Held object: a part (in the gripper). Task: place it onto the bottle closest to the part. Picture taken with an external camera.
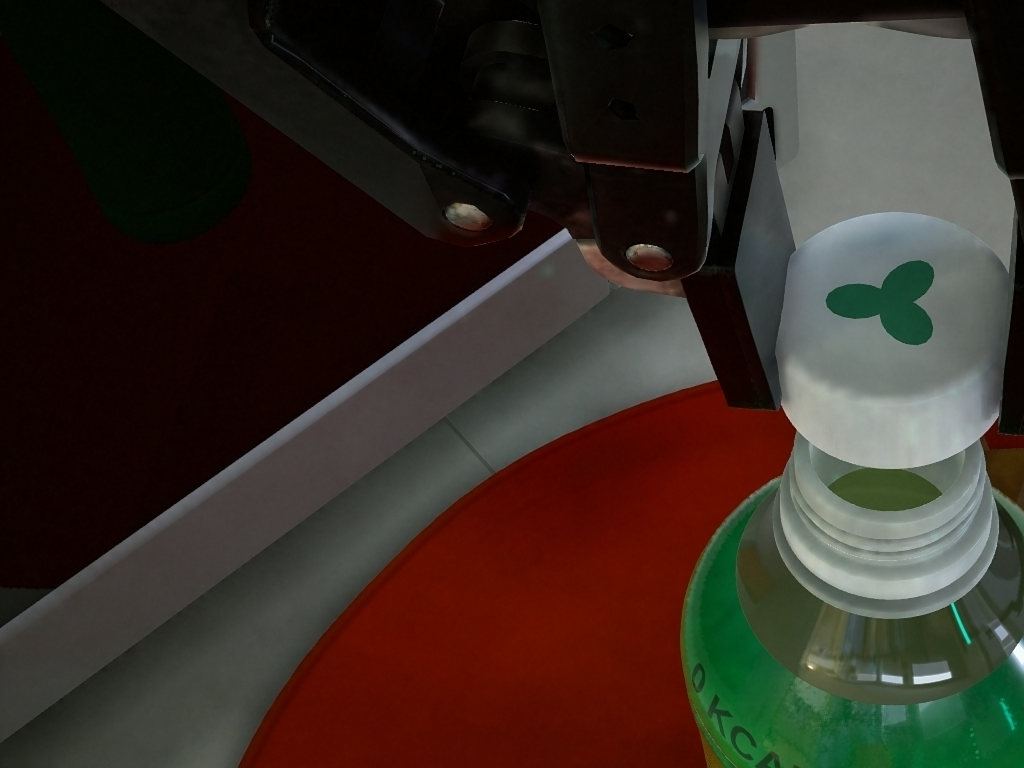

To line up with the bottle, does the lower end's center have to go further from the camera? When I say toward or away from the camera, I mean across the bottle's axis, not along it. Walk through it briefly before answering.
Lower end at x=890, y=373, bottle at x=886, y=446
Gap along the axis ≈ 11.9 mm
Pushed straight on, it lands at x=888, y=425
Its miss has a component of 20.9 px further from the camera
Scale that way ≈ 5.79 px/mm
Offset = 20.9 / 5.79 = 3.6 mm
Answer: no

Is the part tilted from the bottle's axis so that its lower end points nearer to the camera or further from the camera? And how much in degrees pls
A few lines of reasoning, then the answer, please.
Lower end at x=890, y=373
10 mm back along its center line: x=889, y=330
If it were straight, that would be at x=892, y=324
The difference has a component of 5.7 px nearer to the camera
At about 5.96 px/mm, that's 5.7 / 5.96 = 1.0 mm
Its top leans asin(1.0 / 10) = 6° that way, so its lower end points further from the camera
Answer: further, 6 deg

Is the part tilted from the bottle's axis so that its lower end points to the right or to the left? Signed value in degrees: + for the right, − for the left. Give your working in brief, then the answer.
Lower end at x=890, y=373
10 mm back along its center line: x=889, y=330
If it were straight, that would be at x=892, y=324
The difference has a component of 3.5 px to the left
At about 8.12 px/mm, that's 3.5 / 8.12 = 0.4 mm
Its top leans asin(0.4 / 10) = 2° that way, so its lower end points to the right
Answer: +2

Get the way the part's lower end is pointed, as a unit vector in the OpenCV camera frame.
[0.25, 0.54, 0.80]

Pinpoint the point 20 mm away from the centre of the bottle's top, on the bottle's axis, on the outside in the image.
x=889, y=355
